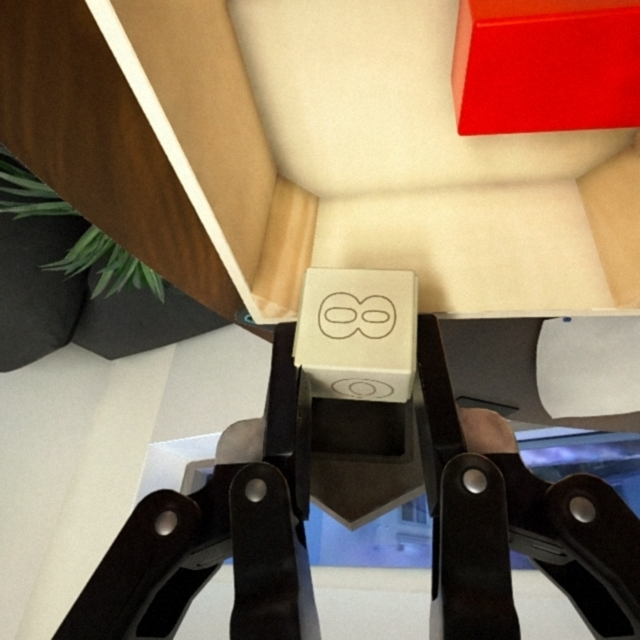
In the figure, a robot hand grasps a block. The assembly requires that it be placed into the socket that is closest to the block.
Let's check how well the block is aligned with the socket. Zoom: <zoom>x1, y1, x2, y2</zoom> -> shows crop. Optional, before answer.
<zoom>230, 180, 520, 470</zoom>
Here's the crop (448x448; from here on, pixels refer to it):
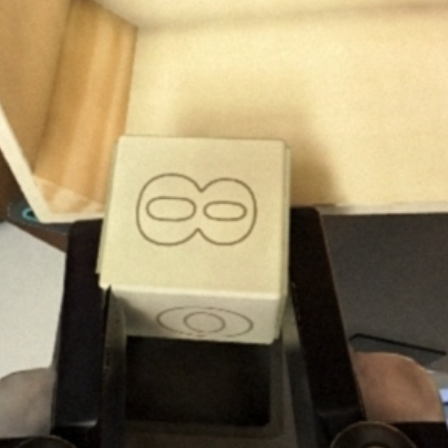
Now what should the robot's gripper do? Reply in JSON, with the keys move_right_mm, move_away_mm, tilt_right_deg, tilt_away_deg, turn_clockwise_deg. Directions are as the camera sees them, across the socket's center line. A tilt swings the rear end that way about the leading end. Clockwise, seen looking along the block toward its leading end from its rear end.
{"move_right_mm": -2.8, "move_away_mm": -7.7, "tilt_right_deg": 1, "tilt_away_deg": 9, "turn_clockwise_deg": -1}
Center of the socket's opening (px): (193, 352)
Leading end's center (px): (202, 271)
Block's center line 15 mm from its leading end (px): (200, 243)
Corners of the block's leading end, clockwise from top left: (134, 203), (281, 209), (279, 346), (120, 335)
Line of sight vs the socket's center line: 22 deg
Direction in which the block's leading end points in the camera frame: [0.10, 0.41, 0.91]
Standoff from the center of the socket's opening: 23.1 mm
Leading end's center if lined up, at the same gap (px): (190, 306)
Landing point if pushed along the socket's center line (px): (204, 319)
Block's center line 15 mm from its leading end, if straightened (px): (201, 231)
